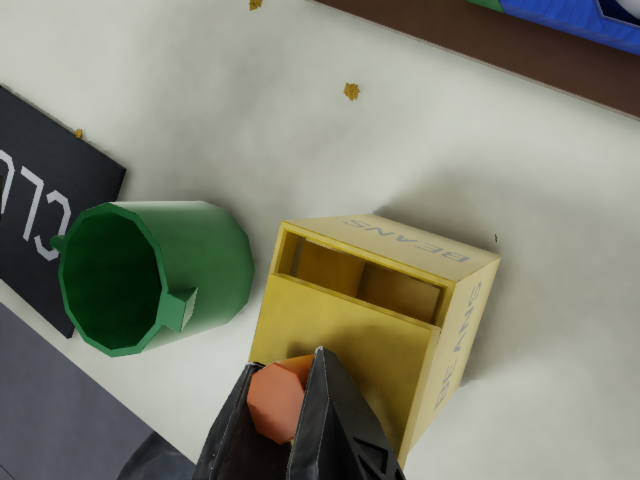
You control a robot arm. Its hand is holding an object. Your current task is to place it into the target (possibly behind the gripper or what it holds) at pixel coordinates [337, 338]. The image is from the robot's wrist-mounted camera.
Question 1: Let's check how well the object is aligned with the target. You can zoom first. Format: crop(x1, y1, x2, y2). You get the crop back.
crop(240, 100, 620, 480)
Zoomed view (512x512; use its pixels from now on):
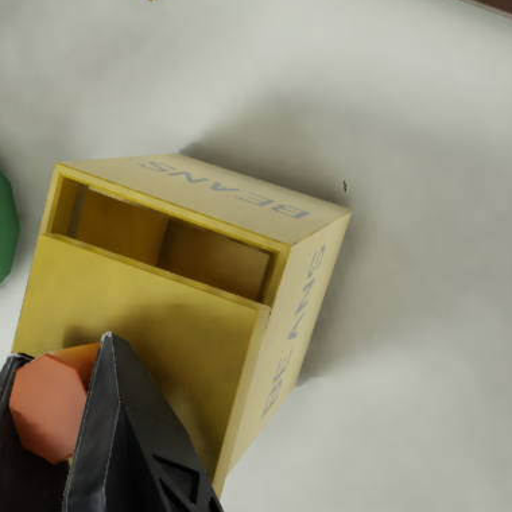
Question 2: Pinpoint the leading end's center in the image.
(130, 383)
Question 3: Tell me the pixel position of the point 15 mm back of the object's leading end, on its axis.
(86, 396)
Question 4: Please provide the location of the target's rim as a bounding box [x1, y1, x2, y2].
[12, 173, 277, 480]
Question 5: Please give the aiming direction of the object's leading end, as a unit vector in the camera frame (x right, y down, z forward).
[0.53, 0.08, 0.85]
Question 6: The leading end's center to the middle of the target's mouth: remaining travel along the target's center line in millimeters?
10.0 mm
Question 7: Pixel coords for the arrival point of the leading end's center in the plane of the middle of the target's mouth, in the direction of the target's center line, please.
(152, 368)
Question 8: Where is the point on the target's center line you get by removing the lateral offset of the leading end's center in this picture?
(108, 333)
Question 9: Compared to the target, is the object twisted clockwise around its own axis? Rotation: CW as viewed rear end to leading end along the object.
no
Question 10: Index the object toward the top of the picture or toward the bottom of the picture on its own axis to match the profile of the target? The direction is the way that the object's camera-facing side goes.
down
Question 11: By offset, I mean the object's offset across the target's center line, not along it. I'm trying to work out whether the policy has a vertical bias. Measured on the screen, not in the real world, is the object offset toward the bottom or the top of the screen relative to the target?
Bottom
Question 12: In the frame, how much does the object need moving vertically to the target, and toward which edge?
9.0 mm, toward the top edge
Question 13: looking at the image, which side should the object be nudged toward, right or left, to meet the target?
left
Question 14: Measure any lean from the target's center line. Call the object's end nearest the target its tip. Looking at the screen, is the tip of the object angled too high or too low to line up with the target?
Too low
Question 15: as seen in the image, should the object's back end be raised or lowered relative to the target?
it should be lowered.
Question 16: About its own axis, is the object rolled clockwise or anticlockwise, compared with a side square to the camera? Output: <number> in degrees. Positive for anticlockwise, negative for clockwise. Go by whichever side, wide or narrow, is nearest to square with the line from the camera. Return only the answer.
-36
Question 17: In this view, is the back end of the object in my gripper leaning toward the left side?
Yes
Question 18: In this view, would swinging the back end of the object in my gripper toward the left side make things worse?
Yes
